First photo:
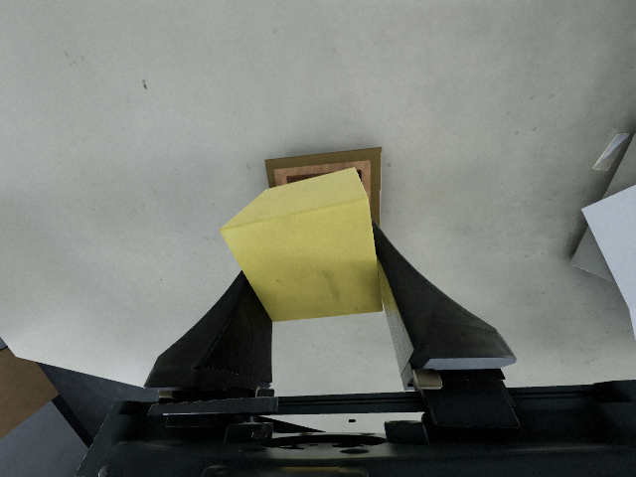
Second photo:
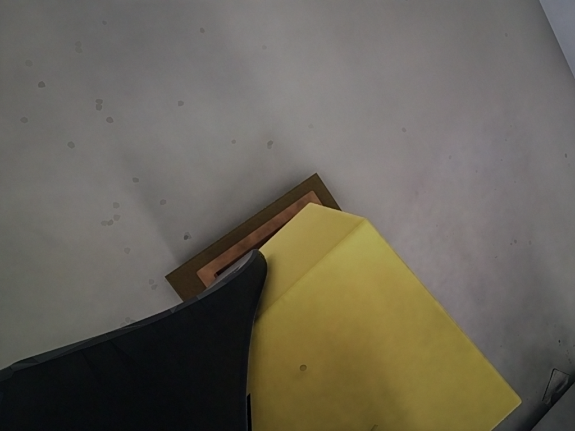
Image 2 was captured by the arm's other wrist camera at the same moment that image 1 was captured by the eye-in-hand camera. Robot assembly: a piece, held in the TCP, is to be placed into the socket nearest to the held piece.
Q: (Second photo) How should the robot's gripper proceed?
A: Tilt the piece's back end 6° right and 9° up in the image, pivoting on its leading end. Turn it 8° clockwise, as seen from its back end. Move the piece 1.0 mm right and 0.5 mm up in the image. Then push it straight in.
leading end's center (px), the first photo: [319, 219]
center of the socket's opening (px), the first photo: [323, 212]
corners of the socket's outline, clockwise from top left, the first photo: [281, 176], [362, 169], [362, 247], [292, 248]
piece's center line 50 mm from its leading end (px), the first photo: [311, 263]
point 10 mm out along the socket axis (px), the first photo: [321, 215]
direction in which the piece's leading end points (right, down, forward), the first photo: [0.09, -0.51, 0.86]
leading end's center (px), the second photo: [305, 295]
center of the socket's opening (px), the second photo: [297, 285]
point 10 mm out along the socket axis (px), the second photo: [302, 290]
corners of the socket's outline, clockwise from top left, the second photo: [212, 274], [310, 204], [371, 295], [283, 371]
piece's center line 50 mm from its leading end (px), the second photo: [339, 382]
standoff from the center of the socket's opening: 17.8 mm
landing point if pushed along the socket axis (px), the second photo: [295, 286]
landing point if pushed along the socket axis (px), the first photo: [323, 214]
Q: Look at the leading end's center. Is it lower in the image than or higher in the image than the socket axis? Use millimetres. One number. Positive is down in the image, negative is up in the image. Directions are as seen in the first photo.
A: 1.1
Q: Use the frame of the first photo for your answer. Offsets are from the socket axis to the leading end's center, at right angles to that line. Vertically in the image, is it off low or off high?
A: Low
